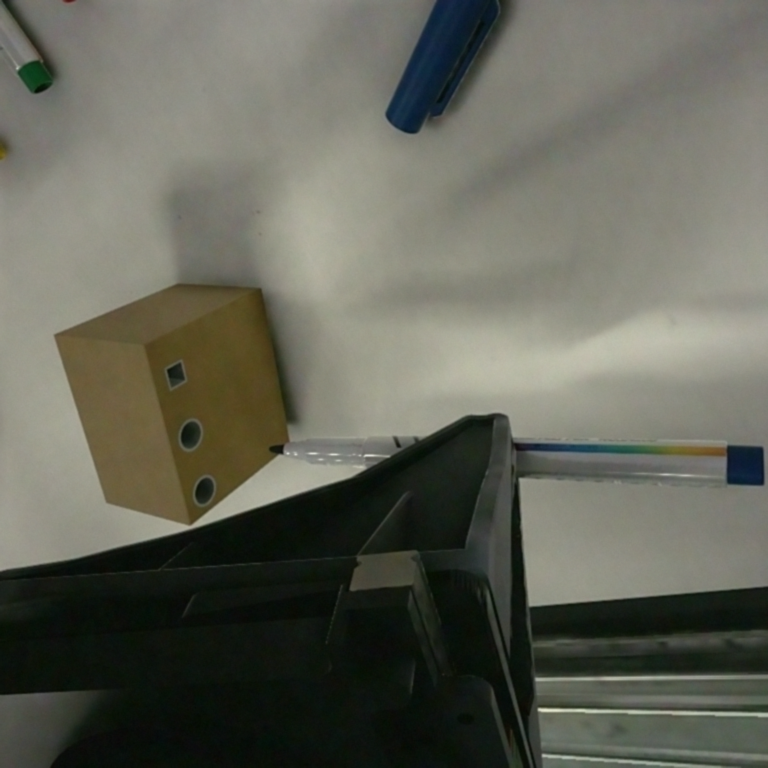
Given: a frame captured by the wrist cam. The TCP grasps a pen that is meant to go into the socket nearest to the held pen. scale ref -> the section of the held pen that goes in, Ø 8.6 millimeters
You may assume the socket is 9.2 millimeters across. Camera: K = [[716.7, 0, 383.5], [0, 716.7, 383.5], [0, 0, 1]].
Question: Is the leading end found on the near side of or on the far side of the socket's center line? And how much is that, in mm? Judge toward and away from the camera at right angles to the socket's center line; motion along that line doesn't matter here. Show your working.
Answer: Leading end at (269, 449), socket at (190, 435)
Gap along the axis ≈ 30.8 mm
Pushed straight in, it lands at (195, 435)
Its miss has a component of 4.5 px to the far side
Scale that way ≈ 2.12 px/mm
Offset = 4.5 / 2.12 = 2.1 mm
=> 2.1 mm to the far side

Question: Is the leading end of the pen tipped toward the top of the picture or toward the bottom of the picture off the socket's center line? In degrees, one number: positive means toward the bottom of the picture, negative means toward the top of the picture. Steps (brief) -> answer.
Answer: Leading end at (269, 449)
50 mm back along its center line: (414, 454)
If it were straight, that would be at (412, 476)
The difference has a component of 22.3 px toward the top of the picture
At about 3.61 px/mm, that's 22.3 / 3.61 = 6.2 mm
Its back end leans asin(6.2 / 50) = 7° that way, so its leading end points toward the bottom of the picture
=> +7

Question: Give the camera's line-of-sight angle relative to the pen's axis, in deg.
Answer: 53

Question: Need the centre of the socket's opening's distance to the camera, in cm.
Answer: 24.5 cm

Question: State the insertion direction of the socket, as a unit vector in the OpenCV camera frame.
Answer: [-0.87, -0.11, 0.48]

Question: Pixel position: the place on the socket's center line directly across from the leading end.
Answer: (264, 449)
